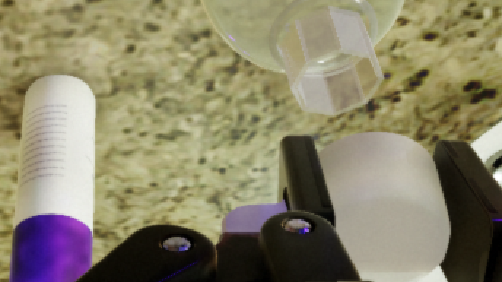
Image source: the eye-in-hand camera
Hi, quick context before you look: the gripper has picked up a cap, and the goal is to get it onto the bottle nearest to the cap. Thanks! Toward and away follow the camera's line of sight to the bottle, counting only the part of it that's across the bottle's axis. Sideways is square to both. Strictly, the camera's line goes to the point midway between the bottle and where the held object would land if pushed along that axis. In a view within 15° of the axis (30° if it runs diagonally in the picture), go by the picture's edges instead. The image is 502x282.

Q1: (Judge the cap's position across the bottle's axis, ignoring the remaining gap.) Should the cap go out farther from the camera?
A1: Yes
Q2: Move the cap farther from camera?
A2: Yes
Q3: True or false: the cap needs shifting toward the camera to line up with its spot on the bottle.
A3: False
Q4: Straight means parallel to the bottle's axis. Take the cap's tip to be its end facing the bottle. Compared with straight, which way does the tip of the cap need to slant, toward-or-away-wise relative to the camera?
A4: Toward the camera
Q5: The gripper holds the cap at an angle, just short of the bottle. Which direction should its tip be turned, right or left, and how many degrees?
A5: Left, 5 degrees
